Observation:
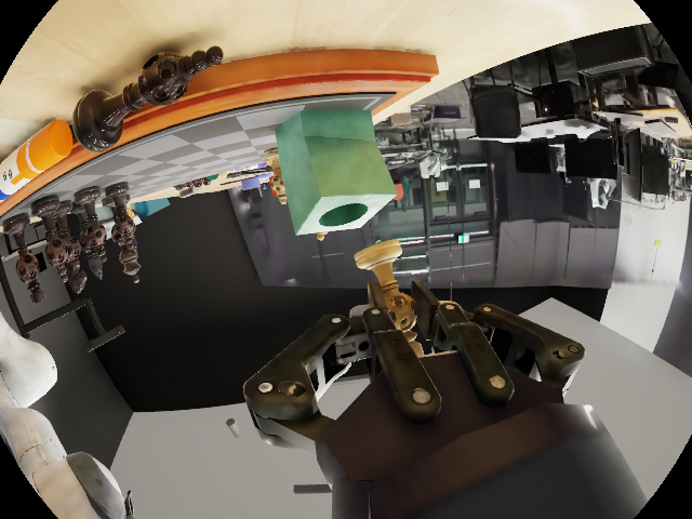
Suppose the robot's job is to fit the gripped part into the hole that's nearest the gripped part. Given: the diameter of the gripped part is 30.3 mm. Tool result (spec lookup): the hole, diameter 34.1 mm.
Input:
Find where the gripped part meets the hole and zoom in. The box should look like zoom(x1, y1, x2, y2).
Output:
zoom(240, 180, 470, 410)
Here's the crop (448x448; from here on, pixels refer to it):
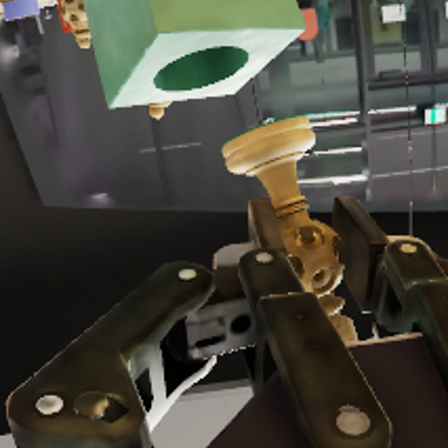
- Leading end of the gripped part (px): (264,130)
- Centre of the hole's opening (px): (201,70)
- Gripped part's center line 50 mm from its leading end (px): (312,277)
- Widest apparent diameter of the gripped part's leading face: 91 px
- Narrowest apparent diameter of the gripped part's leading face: 16 px
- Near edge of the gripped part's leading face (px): (263,121)
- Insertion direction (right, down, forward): [-0.28, -0.94, 0.21]
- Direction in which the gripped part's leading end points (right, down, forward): [-0.30, -0.94, 0.16]
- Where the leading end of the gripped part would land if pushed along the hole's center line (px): (239,57)
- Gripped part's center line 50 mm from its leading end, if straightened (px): (311,279)

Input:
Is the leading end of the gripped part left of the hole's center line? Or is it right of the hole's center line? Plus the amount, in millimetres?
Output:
Right, 14 mm

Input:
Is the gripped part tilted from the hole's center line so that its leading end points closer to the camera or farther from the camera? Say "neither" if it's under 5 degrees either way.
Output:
neither

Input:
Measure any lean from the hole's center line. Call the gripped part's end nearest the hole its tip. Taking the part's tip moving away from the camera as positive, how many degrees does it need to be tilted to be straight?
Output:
3°

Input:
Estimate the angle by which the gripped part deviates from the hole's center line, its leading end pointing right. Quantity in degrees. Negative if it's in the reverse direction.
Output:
-1
